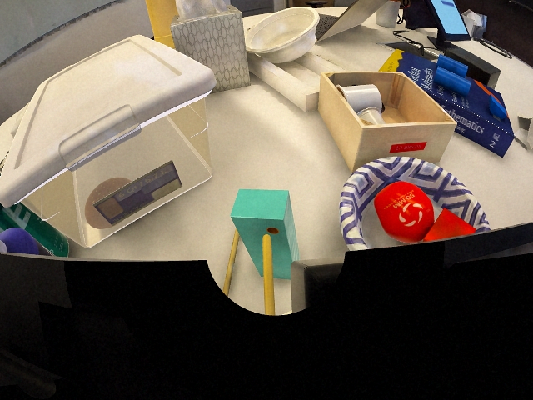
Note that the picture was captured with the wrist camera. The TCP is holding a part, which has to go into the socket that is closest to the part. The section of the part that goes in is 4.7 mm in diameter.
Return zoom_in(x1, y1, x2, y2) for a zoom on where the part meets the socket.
zoom_in(220, 200, 320, 300)
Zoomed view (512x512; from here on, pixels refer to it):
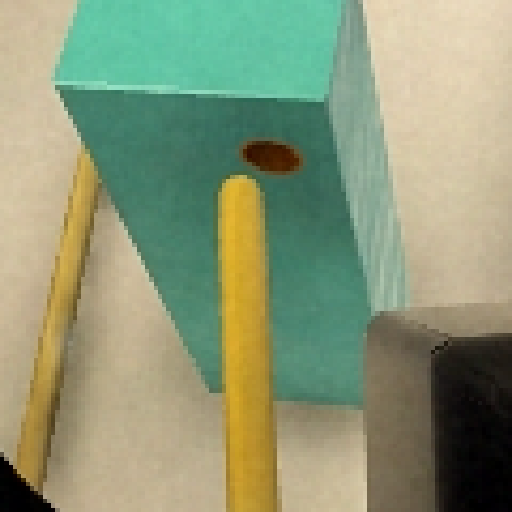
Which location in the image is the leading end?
[240, 184]
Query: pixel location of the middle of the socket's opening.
[271, 157]
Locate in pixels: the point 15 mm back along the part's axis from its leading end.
[245, 313]
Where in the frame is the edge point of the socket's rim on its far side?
[268, 170]
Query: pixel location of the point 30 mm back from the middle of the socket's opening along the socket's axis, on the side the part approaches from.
[217, 409]
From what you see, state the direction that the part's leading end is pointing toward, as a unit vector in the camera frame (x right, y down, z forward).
[-0.03, -0.78, 0.62]
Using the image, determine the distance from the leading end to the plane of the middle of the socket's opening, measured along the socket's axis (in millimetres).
6.5 mm
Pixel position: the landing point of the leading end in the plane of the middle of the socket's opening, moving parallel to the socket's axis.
[251, 132]
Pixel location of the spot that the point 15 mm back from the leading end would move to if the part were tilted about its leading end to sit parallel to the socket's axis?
[211, 311]
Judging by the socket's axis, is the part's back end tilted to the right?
Yes
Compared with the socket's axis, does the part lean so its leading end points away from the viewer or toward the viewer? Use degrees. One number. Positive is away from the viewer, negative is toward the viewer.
2
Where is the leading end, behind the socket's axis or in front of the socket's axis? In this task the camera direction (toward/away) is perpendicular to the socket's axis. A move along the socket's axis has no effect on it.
In front
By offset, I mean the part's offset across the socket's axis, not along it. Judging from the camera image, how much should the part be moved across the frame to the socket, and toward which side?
2.7 mm toward the right
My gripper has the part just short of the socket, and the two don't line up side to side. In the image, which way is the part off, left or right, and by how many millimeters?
Left, 2.7 mm
